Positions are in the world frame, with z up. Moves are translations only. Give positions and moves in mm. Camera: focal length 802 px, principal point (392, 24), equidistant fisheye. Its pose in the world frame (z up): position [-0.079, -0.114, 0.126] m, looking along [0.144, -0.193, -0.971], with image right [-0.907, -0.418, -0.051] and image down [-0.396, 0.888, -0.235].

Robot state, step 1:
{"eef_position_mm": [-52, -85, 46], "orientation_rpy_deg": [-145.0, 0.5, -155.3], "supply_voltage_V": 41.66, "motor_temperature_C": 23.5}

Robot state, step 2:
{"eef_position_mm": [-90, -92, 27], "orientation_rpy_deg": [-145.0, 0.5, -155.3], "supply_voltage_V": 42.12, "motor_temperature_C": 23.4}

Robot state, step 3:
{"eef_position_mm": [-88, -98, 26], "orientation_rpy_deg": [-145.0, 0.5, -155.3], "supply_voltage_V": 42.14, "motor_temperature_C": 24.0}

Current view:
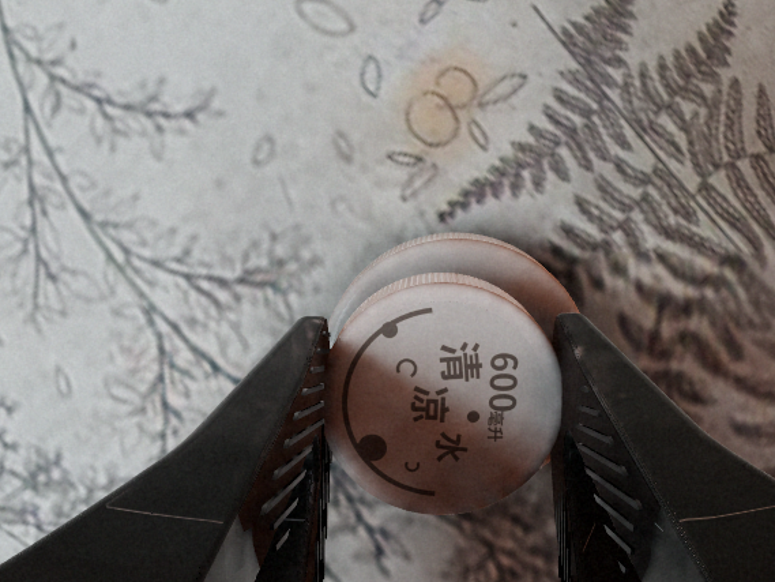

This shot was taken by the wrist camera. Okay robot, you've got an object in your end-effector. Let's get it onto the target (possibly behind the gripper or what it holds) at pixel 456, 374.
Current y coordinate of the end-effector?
-98 mm
